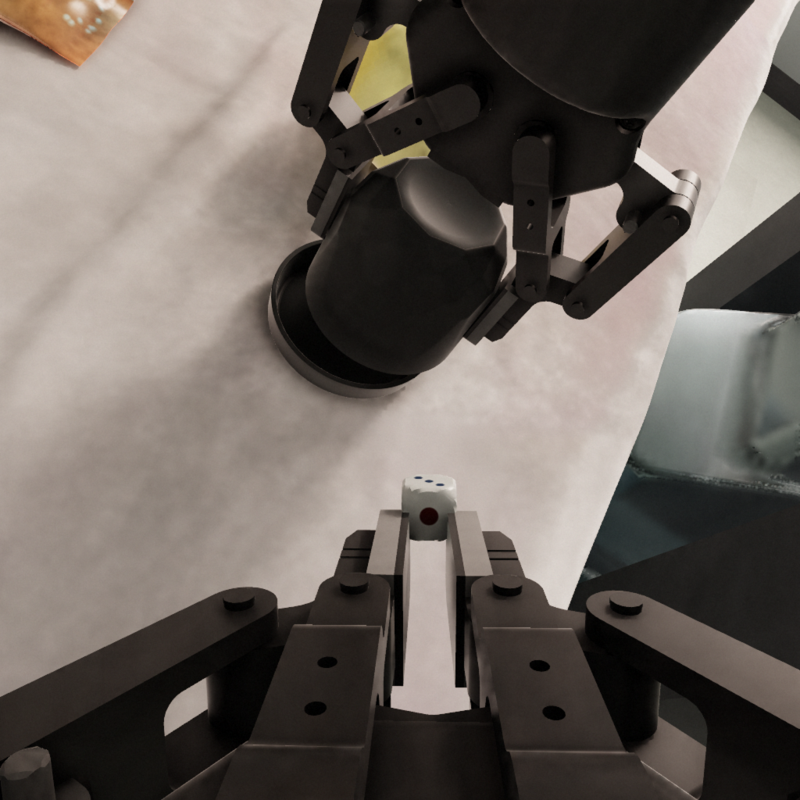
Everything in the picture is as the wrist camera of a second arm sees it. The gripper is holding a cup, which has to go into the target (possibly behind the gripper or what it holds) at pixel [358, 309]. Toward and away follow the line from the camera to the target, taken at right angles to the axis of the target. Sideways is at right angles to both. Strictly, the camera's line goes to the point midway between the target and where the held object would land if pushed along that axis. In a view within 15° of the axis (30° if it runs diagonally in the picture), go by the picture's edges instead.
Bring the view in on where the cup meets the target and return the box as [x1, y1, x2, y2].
[250, 110, 630, 490]
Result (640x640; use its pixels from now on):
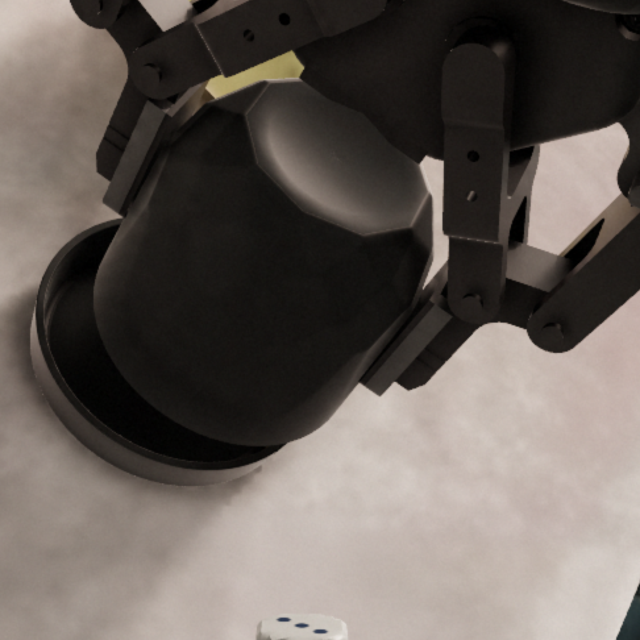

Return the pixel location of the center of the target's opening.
(183, 336)

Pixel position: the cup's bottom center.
(226, 326)

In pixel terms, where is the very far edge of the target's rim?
(239, 250)

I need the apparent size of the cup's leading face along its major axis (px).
278 px

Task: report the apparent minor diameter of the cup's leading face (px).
202 px

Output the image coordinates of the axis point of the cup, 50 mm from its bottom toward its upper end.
(305, 205)

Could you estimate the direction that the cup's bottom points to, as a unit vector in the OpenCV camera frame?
[-0.39, 0.47, 0.79]

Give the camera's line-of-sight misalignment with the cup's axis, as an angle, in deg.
43°

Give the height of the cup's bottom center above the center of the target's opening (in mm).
10 mm

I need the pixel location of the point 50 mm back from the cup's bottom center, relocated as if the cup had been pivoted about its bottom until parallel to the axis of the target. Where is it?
(302, 210)

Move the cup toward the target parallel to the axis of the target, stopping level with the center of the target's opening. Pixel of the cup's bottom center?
(213, 346)

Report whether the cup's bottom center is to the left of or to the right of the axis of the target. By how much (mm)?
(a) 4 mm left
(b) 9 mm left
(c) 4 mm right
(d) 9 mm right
d

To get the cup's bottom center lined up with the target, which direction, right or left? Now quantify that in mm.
Left, 9 mm

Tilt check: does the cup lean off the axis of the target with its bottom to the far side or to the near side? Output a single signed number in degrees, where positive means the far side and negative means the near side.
-3

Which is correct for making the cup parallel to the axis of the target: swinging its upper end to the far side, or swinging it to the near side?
Near side
